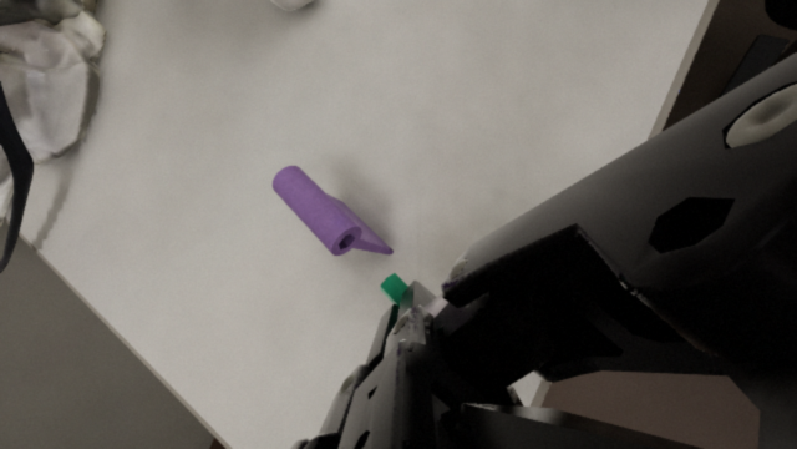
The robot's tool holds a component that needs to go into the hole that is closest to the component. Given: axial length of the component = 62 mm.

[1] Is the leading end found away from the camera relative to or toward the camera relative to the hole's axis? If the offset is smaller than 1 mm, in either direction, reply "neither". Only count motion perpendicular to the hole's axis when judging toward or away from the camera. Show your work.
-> Leading end at (386, 280), hole at (347, 241)
Gap along the axis ≈ 27.2 mm
Pushed straight in, it lands at (341, 233)
Its miss has a component of 9.6 px toward the camera
Scale that way ≈ 1.2 px/mm
Offset = 9.6 / 1.2 = 8.0 mm
=> toward
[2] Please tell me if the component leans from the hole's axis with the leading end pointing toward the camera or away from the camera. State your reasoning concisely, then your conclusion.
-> If it were straight, the component would be seen about 71° from end-on
It's seen about 77° from end-on
Its rear end leans 77 - 71 = 6° away from the camera, so its leading end points toward the camera
=> toward
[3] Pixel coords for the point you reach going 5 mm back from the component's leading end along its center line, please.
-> (396, 290)
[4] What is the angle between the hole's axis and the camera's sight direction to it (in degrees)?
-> 62 degrees
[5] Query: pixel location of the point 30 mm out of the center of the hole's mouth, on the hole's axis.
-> (395, 291)
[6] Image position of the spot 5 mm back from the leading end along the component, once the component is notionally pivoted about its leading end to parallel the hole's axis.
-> (396, 290)
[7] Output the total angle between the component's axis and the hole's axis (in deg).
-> 6 degrees
